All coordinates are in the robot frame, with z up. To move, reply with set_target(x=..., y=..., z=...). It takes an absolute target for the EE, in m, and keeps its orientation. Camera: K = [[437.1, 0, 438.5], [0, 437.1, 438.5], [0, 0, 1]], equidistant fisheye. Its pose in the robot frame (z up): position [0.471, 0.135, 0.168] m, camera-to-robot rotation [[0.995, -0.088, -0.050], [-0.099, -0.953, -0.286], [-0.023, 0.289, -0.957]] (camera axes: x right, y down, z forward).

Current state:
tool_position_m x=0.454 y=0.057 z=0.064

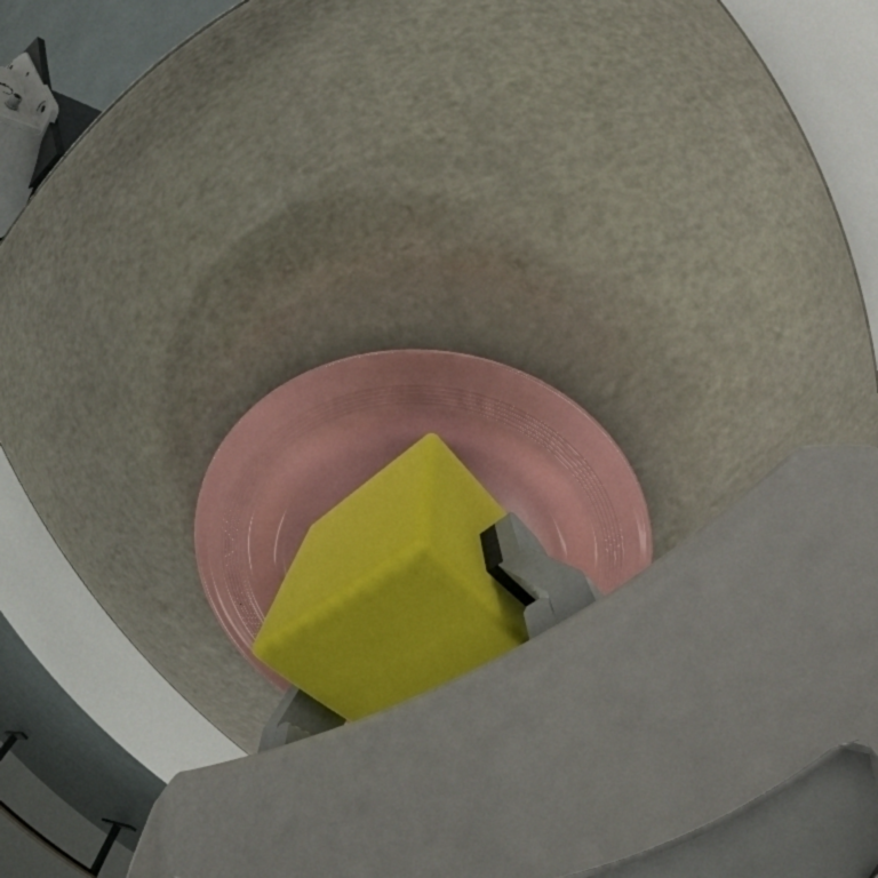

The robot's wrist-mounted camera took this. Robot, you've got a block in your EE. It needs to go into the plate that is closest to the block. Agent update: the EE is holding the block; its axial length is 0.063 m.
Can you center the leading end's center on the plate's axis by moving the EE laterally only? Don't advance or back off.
set_target(x=0.447, y=0.024, z=0.064)
